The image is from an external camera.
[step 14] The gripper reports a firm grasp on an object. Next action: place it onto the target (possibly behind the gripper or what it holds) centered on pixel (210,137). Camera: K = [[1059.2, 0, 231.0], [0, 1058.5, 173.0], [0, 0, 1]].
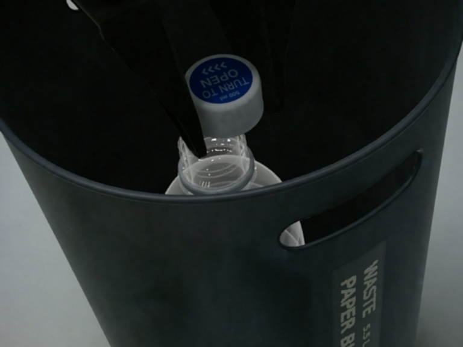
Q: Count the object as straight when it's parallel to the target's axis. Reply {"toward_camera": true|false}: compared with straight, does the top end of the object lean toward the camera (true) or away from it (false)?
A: {"toward_camera": true}

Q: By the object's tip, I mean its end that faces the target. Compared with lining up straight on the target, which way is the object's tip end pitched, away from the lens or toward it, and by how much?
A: Away from the lens, 3.5°

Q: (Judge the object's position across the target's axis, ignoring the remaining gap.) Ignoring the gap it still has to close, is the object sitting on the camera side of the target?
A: No

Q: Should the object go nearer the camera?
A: Yes

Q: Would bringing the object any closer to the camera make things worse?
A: No

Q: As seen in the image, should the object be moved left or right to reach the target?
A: Left

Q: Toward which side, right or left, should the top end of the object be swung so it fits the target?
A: left
